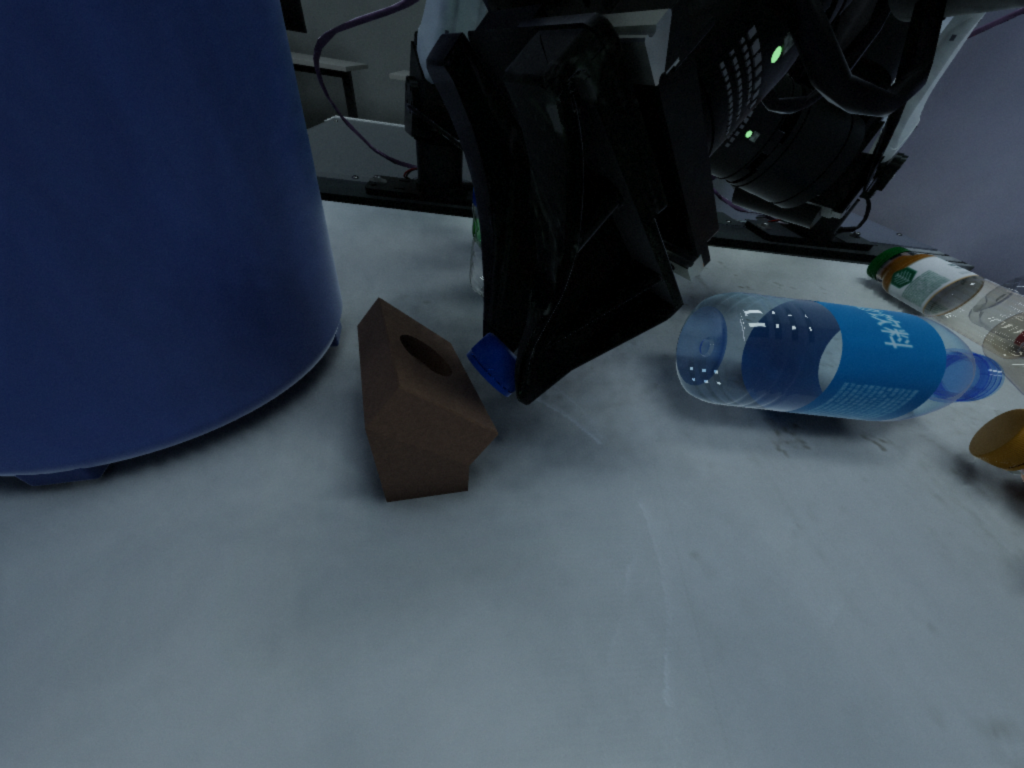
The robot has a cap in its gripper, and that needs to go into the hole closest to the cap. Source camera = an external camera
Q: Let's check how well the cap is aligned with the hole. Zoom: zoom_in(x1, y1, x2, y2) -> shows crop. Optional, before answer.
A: zoom_in(350, 300, 570, 520)
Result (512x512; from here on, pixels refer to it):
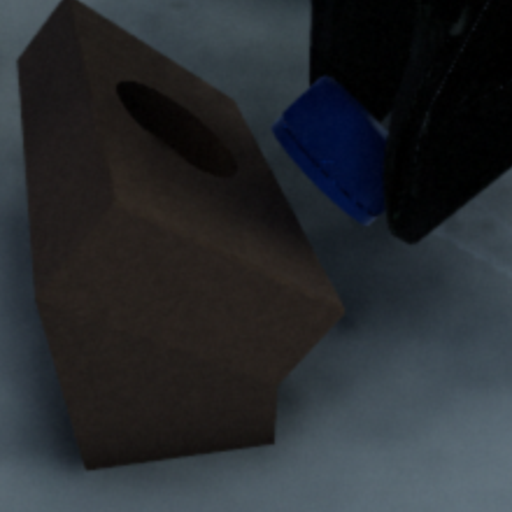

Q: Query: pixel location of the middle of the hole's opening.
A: (179, 128)

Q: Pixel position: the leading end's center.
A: (321, 174)

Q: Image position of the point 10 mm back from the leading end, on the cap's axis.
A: (355, 141)

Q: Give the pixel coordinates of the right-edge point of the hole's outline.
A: (236, 175)

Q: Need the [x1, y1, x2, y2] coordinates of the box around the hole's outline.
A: [116, 80, 237, 178]

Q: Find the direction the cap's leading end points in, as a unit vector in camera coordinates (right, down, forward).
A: [-0.72, 0.68, 0.11]

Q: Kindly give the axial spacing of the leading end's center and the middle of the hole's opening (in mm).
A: 12.3

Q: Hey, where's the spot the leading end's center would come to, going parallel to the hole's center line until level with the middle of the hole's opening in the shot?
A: (284, 216)

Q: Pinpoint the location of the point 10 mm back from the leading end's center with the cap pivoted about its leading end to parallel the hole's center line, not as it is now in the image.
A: (351, 139)

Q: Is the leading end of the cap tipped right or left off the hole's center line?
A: left

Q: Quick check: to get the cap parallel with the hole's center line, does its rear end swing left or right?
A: left

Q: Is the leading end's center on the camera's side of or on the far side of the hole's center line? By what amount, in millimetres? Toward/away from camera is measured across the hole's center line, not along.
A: 1.4 mm to the camera's side

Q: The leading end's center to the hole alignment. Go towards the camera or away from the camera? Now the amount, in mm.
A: 1.4 mm away

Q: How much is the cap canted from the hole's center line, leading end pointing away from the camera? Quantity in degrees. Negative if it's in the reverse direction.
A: -4.4

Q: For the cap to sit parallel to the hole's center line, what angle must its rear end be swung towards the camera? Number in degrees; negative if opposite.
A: 4.4

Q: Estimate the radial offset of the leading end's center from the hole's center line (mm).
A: 28.5

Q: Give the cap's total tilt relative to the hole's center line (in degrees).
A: 6.8
